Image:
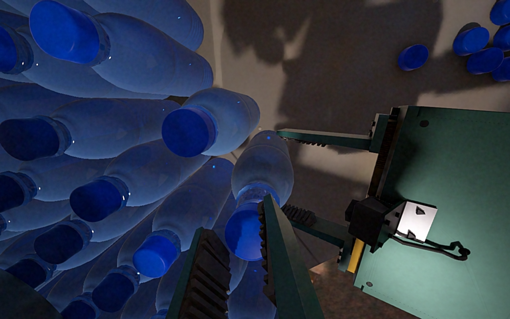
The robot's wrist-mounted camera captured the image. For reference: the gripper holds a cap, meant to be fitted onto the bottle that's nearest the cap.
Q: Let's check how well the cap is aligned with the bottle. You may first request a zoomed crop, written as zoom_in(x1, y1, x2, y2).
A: zoom_in(210, 170, 310, 270)
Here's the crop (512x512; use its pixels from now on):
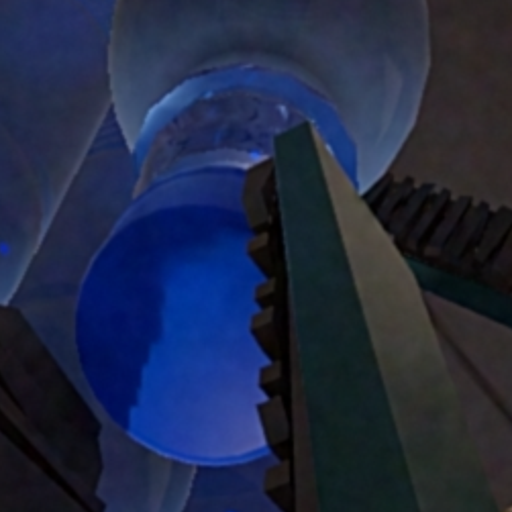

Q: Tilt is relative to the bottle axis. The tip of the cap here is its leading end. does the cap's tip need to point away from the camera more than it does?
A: no

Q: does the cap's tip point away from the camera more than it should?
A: yes

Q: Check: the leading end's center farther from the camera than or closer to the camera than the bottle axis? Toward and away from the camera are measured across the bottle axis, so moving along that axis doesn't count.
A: Farther

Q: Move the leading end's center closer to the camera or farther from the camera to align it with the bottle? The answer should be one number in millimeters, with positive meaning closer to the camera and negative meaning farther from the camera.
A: 3

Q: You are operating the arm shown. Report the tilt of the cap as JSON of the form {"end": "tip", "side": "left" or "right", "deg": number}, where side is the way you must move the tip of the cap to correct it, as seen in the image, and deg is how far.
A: {"end": "tip", "side": "left", "deg": 6}

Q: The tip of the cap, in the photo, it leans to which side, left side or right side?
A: right
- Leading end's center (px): (223, 286)
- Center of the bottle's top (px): (232, 237)
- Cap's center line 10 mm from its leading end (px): (206, 326)
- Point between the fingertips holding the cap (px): (172, 297)
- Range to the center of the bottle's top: 12.5 cm
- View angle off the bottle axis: 33 degrees
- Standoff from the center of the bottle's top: 6 mm
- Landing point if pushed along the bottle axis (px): (228, 258)
